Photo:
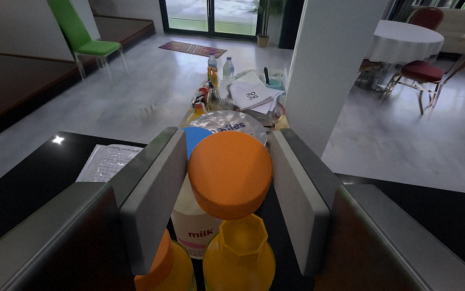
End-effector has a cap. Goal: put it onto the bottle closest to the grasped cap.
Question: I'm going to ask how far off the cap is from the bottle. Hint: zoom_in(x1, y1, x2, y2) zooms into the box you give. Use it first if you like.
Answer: zoom_in(100, 100, 280, 280)
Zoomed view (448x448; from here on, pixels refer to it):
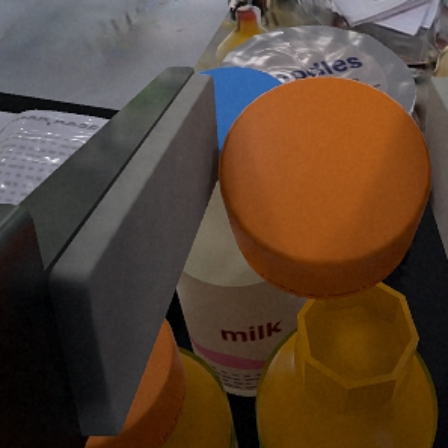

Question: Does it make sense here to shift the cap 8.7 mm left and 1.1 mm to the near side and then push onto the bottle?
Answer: No. That move goes the wrong way. Tilt the cap's upper end 16 degrees to the far side, pivoting on its bottom. Move the cap 8.7 mm right and 1.1 mm to the near side. Then slide it straight on.

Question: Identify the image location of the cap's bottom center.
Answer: [323, 205]

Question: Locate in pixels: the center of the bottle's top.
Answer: [357, 326]

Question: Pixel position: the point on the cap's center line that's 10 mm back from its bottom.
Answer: [324, 181]

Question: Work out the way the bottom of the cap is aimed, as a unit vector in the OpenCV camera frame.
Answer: [-0.03, 0.53, 0.84]

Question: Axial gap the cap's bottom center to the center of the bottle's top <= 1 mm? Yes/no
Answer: No

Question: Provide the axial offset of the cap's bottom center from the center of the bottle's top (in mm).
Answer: 39.0

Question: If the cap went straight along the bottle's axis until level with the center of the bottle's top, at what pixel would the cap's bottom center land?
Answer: [318, 317]
